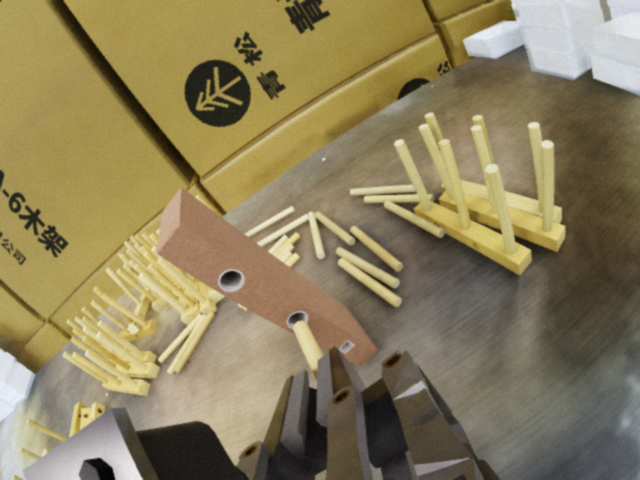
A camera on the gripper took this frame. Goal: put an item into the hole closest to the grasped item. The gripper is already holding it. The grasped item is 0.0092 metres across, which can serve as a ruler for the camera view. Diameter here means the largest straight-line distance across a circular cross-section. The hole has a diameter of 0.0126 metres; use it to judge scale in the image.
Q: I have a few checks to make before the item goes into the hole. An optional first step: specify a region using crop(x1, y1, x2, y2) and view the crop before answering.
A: crop(240, 270, 340, 370)
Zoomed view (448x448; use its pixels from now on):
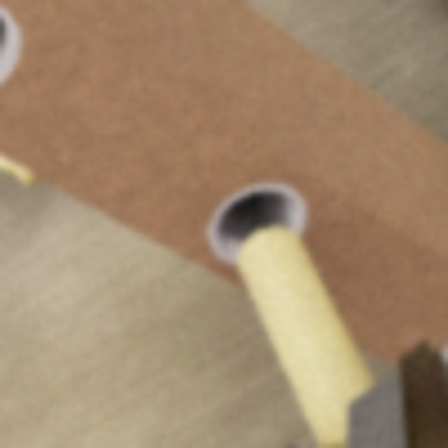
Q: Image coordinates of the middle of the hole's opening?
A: (258, 225)
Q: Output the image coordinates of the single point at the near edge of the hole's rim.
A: (243, 196)
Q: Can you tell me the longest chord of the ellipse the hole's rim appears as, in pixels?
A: 89
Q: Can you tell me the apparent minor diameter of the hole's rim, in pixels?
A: 63
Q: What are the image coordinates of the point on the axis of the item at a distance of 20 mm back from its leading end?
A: (315, 348)
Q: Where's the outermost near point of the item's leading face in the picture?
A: (257, 229)
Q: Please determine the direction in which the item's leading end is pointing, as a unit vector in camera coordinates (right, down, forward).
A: [-0.35, -0.43, 0.83]
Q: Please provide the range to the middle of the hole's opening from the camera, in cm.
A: 21.0 cm
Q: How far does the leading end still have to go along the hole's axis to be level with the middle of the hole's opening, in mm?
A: 7.6 mm
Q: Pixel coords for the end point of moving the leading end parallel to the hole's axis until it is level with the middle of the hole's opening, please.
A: (251, 217)
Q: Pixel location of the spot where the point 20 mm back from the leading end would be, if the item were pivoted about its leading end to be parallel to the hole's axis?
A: (319, 347)
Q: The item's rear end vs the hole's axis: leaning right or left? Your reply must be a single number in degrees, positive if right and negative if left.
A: -1.5
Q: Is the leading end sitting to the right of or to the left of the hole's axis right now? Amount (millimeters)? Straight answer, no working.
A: 0.3 mm left
